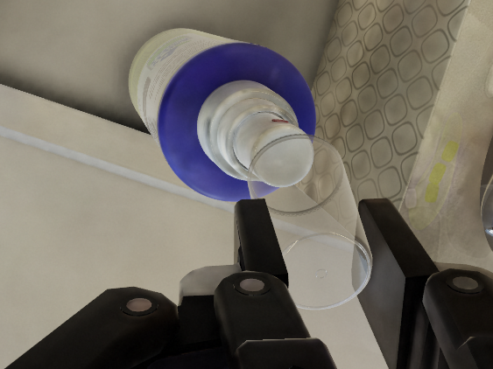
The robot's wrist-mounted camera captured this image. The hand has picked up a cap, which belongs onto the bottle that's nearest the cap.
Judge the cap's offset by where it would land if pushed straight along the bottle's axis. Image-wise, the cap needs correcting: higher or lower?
Higher
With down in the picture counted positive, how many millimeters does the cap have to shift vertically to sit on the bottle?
-3.0 mm
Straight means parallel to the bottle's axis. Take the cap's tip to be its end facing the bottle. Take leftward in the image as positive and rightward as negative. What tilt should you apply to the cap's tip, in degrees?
6°
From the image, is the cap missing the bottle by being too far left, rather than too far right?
No
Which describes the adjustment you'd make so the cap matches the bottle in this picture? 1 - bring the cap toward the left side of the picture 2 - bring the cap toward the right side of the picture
1
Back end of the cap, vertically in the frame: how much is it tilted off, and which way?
20°, down
